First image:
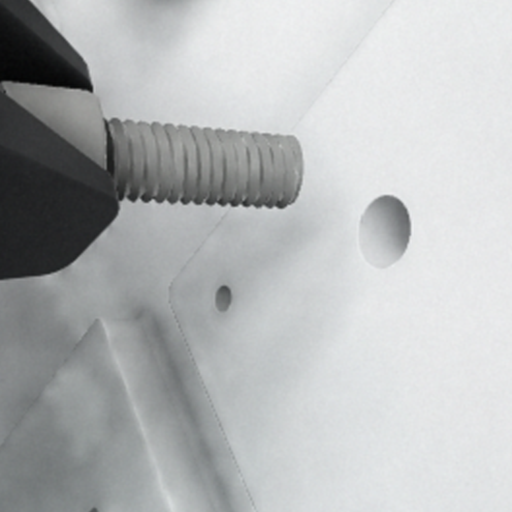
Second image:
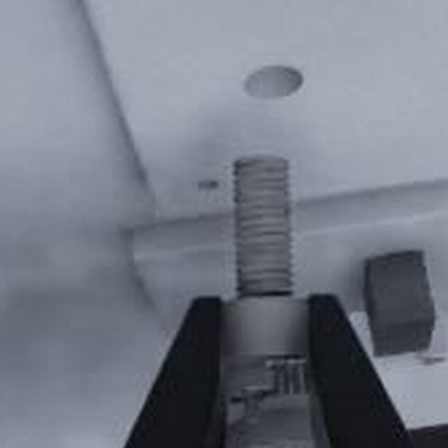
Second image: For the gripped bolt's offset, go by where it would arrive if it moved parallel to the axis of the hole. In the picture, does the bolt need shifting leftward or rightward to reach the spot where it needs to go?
It needs shifting rightward.

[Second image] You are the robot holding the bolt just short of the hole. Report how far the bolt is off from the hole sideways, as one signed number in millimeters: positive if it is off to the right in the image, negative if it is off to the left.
-3.6 mm

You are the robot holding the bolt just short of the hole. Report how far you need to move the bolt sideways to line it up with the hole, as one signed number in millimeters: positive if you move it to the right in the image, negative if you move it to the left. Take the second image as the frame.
+3.6 mm

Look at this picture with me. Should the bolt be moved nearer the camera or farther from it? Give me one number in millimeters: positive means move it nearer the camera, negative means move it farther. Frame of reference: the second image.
-3.2 mm

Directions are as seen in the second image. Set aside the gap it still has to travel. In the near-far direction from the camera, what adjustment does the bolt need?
Move it farther from the camera.

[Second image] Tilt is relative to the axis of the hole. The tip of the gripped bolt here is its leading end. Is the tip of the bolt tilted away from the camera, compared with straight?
No

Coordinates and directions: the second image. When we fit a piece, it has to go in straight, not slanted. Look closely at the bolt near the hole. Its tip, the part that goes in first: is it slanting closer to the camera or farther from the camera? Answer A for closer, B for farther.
A

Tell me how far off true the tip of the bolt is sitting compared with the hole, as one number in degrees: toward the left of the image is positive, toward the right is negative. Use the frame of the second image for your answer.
-7°

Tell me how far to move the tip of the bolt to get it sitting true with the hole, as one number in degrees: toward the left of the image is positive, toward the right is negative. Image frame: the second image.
7°
